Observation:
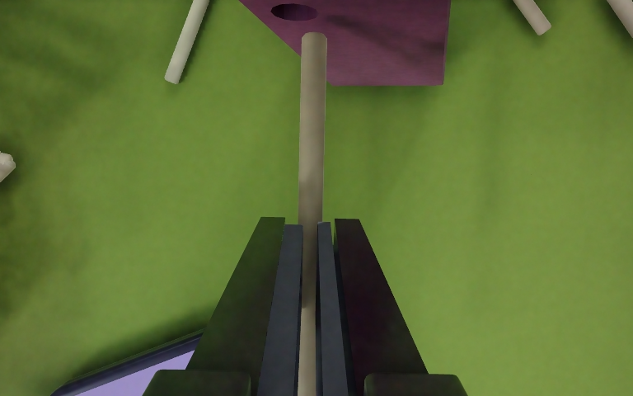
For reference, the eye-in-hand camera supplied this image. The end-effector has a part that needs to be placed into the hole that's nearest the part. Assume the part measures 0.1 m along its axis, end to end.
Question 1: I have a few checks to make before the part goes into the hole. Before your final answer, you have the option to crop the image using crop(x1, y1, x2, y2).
crop(230, 0, 490, 260)
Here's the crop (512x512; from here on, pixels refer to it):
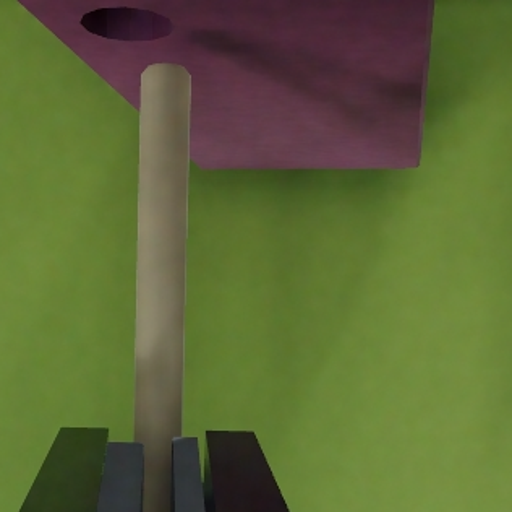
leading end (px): (166, 69)
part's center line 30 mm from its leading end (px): (158, 426)
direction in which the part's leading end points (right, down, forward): [0.02, -1.00, -0.06]
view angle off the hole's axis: 71 degrees
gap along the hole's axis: 4.0 mm
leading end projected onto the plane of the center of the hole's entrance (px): (168, 20)
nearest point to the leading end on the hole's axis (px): (125, 72)

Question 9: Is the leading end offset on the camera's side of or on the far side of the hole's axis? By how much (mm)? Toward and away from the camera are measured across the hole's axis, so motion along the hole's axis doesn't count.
camera's side, 1.7 mm

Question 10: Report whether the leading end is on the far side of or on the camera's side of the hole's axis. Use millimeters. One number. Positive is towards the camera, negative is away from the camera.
+1.7

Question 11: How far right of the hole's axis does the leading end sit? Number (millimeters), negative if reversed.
+3.4

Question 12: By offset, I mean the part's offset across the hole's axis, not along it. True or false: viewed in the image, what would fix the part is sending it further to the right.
False
